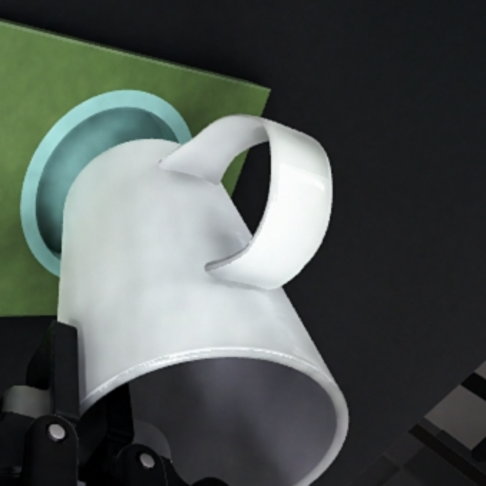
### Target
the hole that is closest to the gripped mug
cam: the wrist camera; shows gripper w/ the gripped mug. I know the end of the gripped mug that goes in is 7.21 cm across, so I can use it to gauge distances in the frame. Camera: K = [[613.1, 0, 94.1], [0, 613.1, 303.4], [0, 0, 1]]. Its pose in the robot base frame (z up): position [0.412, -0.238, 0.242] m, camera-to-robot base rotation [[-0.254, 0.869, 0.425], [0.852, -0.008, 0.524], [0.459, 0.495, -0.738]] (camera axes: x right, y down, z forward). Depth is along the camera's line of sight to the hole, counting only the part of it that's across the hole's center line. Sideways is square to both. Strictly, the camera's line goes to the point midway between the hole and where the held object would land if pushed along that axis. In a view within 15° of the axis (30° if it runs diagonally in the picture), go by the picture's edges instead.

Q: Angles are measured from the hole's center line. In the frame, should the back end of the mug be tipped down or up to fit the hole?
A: up
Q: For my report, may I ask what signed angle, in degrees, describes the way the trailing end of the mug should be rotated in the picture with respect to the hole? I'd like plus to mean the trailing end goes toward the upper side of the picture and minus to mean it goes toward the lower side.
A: +21°
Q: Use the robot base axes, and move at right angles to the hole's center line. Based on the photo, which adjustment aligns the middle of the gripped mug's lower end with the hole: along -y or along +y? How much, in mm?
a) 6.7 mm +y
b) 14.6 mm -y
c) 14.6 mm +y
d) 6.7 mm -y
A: d
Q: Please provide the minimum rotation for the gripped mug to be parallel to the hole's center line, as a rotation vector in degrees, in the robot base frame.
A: [-20, -13, 0]
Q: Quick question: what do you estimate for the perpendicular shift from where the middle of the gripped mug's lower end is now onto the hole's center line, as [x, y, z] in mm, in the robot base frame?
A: [-1.4, -6.7, 0.0]
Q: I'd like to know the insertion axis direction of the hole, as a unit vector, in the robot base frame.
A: [0.00, 0.00, -1.00]
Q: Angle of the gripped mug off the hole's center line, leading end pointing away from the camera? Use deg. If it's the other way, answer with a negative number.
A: 13
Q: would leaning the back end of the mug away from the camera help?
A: yes
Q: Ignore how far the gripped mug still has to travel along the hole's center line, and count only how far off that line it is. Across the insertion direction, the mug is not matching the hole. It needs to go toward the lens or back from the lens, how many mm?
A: Toward the lens, 6.6 mm.
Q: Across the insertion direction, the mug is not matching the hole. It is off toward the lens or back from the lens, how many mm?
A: Back from the lens, 6.6 mm.
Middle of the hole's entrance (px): (113, 194)
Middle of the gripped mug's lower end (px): (142, 211)
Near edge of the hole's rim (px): (52, 148)
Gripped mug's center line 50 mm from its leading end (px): (159, 282)
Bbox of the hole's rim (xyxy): [35, 107, 183, 270]
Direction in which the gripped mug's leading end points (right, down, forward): [-0.07, -0.65, 0.76]
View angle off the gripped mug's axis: 33 degrees
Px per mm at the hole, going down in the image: 2.2
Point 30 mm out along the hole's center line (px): (148, 220)
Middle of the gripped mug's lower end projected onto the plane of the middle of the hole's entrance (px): (124, 198)
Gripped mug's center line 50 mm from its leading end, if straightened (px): (210, 261)
